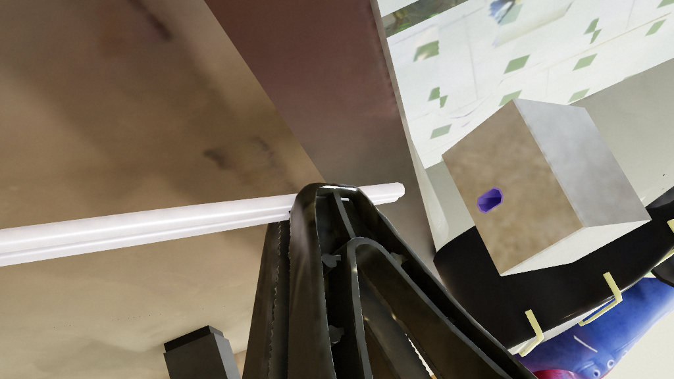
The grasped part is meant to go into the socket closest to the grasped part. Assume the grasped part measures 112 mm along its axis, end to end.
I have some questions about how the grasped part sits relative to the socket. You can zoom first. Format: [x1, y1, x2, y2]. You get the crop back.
[360, 70, 590, 300]
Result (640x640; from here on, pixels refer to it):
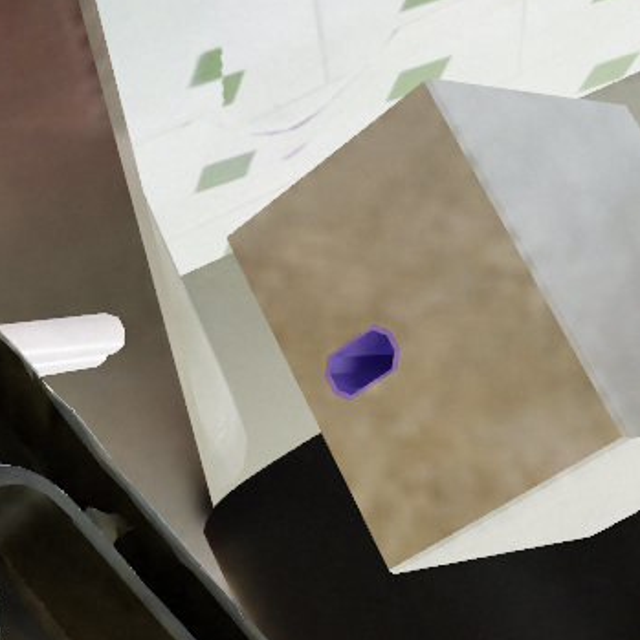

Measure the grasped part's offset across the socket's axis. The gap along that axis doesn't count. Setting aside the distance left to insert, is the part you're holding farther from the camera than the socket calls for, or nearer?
Farther

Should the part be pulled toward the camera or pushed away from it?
pulled

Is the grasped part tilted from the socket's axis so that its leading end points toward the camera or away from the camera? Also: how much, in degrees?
2.2° away

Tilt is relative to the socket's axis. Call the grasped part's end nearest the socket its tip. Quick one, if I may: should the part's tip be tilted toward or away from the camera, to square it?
Toward

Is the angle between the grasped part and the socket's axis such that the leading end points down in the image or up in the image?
up

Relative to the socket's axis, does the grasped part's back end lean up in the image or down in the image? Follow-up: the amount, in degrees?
4.1° down

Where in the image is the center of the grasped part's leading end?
x=101, y=339

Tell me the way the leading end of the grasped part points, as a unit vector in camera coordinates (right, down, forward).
[0.70, -0.09, 0.71]

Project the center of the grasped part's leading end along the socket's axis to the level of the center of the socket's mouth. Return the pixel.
x=342, y=332

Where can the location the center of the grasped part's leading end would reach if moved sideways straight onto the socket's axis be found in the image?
x=121, y=374

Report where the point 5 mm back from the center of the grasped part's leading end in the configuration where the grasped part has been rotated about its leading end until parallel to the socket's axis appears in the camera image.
x=57, y=341
